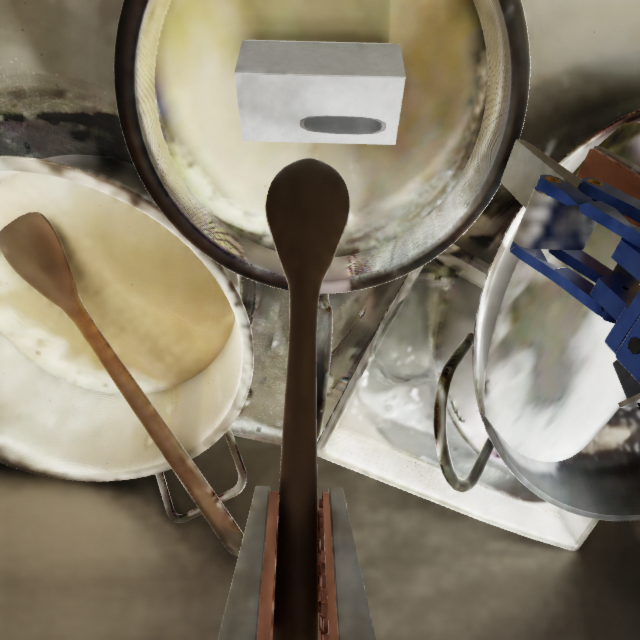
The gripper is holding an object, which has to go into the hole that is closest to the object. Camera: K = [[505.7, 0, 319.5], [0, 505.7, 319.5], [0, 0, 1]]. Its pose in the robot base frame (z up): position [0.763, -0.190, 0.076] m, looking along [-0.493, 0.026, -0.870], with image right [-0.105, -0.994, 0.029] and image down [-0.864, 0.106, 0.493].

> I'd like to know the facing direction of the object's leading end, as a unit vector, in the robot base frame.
[0.46, -0.08, -0.88]

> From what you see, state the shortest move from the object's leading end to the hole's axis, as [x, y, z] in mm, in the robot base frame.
[0.5, -16.4, 1.7]

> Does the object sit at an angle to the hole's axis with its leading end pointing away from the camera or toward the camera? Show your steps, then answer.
Leading end at (309, 161)
50 mm back along its center line: (307, 239)
If it were straight, that would be at (305, 232)
The difference has a component of 7.8 px away from the camera
At about 1.74 px/mm, that's 7.8 / 1.74 = 4.5 mm
Its back end leans asin(4.5 / 50) = 5° that way, so its leading end points toward the camera
Answer: toward

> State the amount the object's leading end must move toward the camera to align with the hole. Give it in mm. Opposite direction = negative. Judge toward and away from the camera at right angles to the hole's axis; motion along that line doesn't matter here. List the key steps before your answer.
Leading end at (309, 161), hole at (342, 125)
Gap along the axis ≈ 27.4 mm
Pushed straight in, it lands at (311, 129)
Its miss has a component of 4.5 px away from the camera
Scale that way ≈ 1.77 px/mm
Offset = 4.5 / 1.77 = 2.5 mm
Answer: 2.5

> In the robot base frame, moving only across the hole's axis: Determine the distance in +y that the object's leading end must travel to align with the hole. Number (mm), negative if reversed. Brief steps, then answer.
Move right ≈ 16.3 mm, along [-0.12, -0.99, 0.04]
Move away from the camera ≈ -2.6 mm, along [-0.92, 0.09, -0.39]
y: 16.3 × -0.99 + -2.6 × 0.09 = -16.4 mm
Answer: -16.4

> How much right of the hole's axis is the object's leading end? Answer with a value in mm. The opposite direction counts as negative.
-16.3

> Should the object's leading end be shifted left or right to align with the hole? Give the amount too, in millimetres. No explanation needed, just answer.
right, 16.3 mm
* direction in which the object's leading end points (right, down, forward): [0.01, -0.84, 0.54]
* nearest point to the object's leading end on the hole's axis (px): (343, 157)
